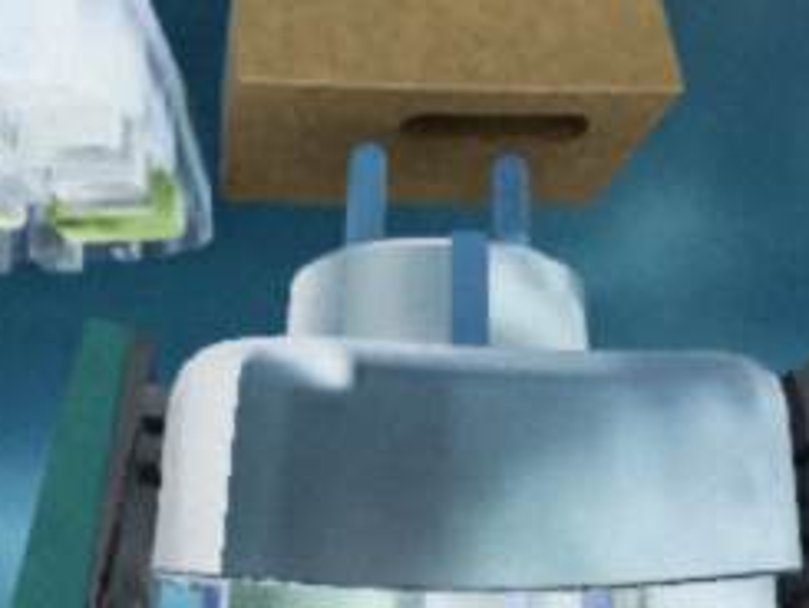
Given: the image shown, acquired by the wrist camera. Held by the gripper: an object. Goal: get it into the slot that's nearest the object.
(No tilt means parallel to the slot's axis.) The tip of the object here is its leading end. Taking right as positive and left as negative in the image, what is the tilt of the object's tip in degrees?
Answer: 6°

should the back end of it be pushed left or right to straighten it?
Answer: right

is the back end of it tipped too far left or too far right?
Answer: left

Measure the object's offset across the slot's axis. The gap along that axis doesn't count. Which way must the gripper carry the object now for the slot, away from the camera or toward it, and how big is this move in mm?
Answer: Away from the camera, 3 mm.

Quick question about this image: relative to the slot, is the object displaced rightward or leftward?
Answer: It's displaced leftward.

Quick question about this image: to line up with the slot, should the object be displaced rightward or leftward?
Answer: It should be displaced rightward.

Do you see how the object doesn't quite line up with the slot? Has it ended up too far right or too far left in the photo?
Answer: It's ended up too far left.
